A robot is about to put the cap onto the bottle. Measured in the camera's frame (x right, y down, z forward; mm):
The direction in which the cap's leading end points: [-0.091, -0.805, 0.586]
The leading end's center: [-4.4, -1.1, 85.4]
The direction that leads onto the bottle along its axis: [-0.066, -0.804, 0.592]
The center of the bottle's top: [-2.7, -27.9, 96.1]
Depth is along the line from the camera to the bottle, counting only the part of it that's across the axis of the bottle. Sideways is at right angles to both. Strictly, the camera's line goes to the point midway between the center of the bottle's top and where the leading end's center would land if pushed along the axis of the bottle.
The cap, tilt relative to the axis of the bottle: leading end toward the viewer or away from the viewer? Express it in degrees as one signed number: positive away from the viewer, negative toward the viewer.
-0.3
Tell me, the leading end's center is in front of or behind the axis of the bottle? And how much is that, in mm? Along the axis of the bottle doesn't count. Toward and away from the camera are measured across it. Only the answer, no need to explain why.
behind, 7.2 mm
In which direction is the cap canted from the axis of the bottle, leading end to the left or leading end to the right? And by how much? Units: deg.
left, 1.5°
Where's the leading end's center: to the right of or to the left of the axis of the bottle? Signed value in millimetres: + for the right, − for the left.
-3.6
